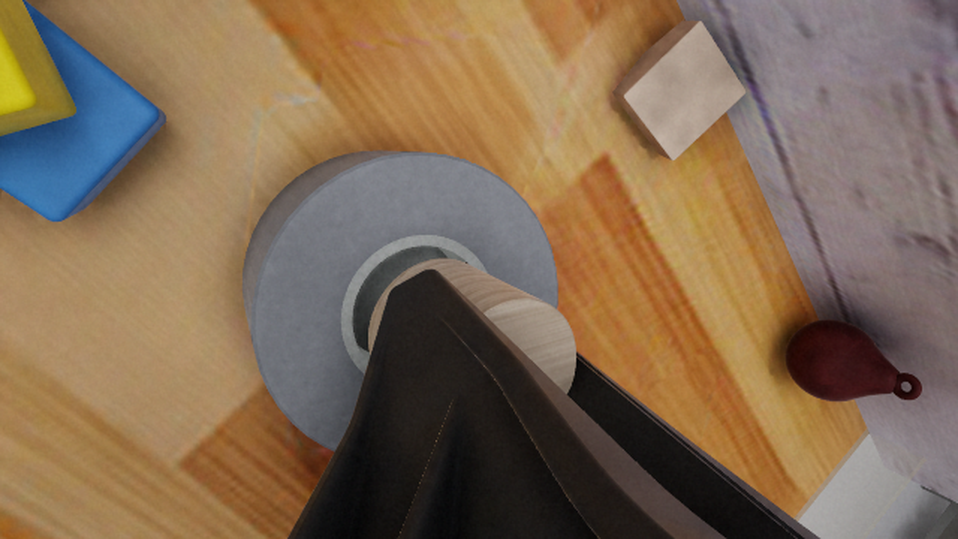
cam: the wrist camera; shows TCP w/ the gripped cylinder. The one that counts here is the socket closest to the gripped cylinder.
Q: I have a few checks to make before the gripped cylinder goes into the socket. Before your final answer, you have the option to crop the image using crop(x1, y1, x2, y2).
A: crop(300, 200, 530, 430)
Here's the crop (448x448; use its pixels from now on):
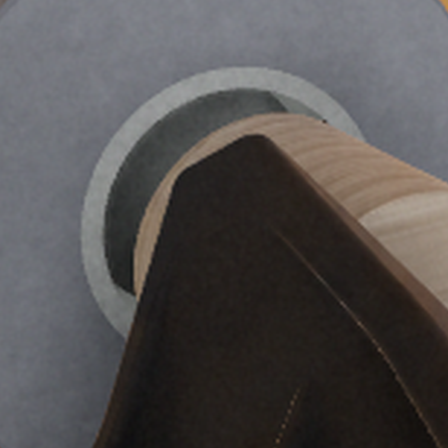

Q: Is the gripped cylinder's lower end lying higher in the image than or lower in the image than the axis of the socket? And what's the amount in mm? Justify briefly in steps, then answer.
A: Leading end at (261, 245), socket at (238, 223)
Gap along the axis ≈ 9.2 mm
Pushed straight in, it lands at (235, 224)
Its miss has a component of 0.6 px down in the image
Scale that way ≈ 8.18 px/mm
Offset = 0.6 / 8.18 = 0.1 mm
Final answer: 0.1 mm lower

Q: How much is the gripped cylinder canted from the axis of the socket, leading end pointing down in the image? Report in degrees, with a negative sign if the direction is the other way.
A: -5

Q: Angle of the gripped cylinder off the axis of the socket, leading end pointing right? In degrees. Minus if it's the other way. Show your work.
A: Leading end at (261, 245)
10 mm back along its center line: (307, 278)
If it were straight, that would be at (294, 272)
The difference has a component of 12.9 px right
At about 9.04 px/mm, that's 12.9 / 9.04 = 1.4 mm
Its back end leans asin(1.4 / 10) = 8° that way, so its leading end points left
Final answer: -8
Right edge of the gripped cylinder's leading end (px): (376, 223)
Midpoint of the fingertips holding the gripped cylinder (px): (335, 211)
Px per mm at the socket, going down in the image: 8.2
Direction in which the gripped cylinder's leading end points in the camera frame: [-0.53, -0.26, 0.81]
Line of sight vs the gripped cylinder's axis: 35°
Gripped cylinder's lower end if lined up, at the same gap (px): (265, 244)
